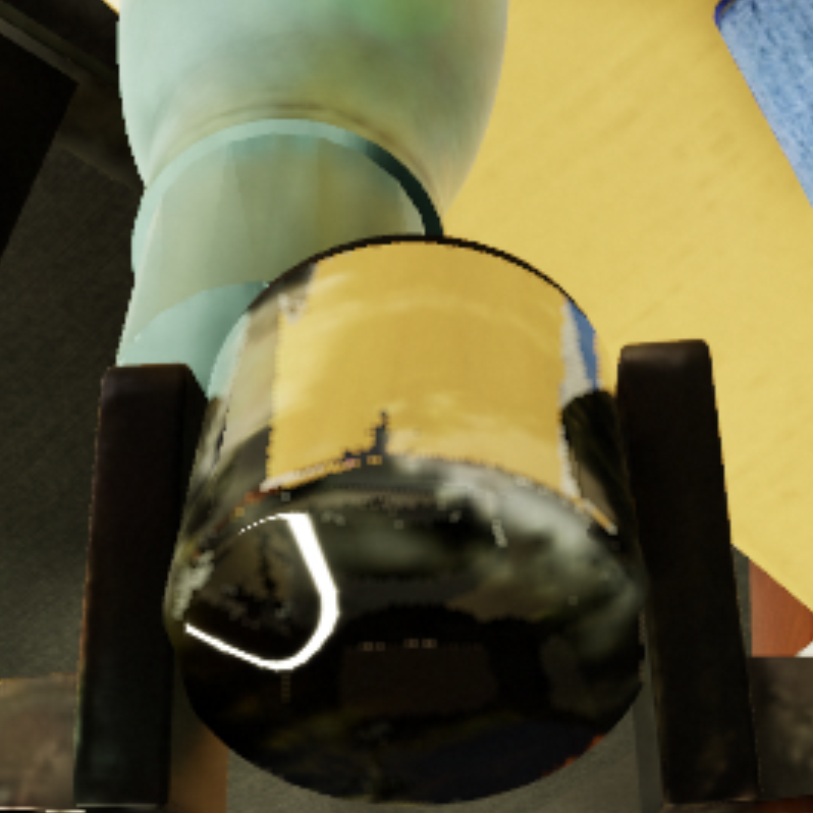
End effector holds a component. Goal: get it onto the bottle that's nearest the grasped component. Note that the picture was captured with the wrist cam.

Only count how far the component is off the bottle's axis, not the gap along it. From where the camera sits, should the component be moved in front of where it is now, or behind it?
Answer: behind
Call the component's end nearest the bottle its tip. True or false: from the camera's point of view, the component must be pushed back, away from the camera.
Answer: True
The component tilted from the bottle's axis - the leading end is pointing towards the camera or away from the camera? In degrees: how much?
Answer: 1 deg towards
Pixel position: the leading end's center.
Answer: [413, 401]
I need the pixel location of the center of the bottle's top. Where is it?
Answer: [275, 424]
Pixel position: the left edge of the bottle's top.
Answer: [107, 417]
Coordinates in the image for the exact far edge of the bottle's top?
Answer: [275, 550]
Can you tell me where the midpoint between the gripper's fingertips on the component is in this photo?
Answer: [413, 389]
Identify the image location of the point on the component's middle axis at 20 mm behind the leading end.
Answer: [414, 547]
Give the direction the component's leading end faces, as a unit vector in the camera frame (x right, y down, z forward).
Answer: [0.04, -0.42, 0.91]
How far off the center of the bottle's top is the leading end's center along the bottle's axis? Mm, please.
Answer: 2.5 mm
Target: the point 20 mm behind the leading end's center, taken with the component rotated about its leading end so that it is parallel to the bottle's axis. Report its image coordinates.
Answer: [419, 543]
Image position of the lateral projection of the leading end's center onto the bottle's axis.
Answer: [274, 440]
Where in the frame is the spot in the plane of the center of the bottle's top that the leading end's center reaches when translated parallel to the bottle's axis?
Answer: [413, 385]
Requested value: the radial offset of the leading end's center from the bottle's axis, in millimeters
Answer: 13.8
